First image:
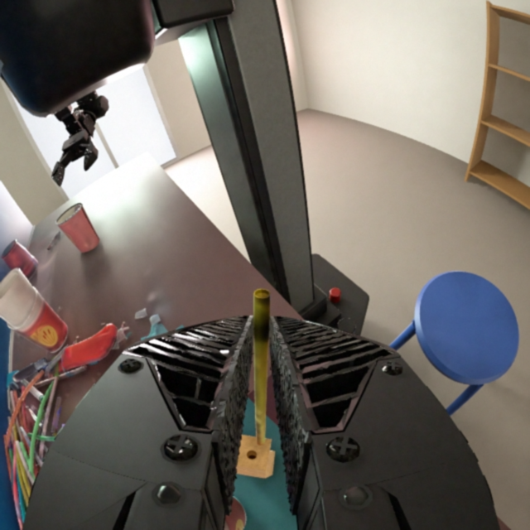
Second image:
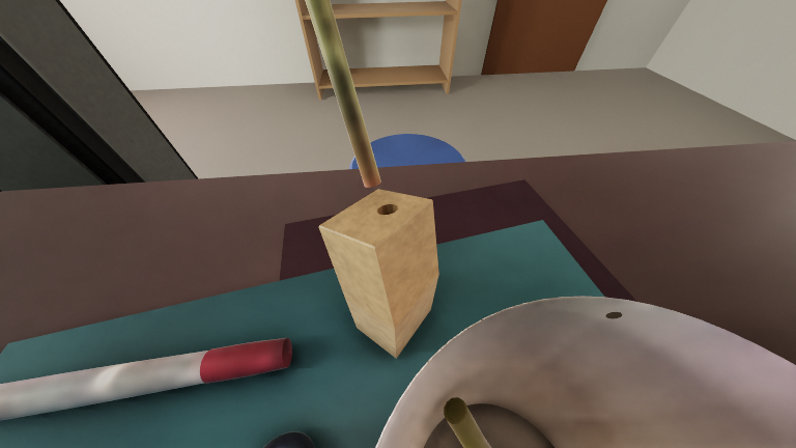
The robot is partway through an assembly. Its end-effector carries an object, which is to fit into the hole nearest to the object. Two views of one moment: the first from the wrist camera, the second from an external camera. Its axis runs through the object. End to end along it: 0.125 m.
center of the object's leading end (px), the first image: (260, 441)
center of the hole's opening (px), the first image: (251, 454)
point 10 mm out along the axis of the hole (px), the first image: (251, 451)
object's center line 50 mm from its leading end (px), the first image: (261, 407)
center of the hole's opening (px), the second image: (387, 209)
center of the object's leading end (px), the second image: (372, 183)
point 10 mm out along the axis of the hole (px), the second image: (382, 180)
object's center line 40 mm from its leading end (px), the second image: (332, 47)
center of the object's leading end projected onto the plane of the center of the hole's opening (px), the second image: (376, 198)
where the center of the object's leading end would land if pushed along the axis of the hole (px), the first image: (260, 444)
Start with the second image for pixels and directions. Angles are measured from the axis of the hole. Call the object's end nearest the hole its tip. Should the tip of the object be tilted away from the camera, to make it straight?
Yes
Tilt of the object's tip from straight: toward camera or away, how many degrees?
Toward, 2.9°
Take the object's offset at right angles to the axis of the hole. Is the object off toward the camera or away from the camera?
away from the camera
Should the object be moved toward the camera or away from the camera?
toward the camera
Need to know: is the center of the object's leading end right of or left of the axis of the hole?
left
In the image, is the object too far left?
Yes
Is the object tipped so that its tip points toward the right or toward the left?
Its tip points toward the right.
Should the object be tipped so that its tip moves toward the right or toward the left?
Its tip should move toward the left.
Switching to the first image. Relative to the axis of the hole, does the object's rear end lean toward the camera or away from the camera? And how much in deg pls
away, 5.2°
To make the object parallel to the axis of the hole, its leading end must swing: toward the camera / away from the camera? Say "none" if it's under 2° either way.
away
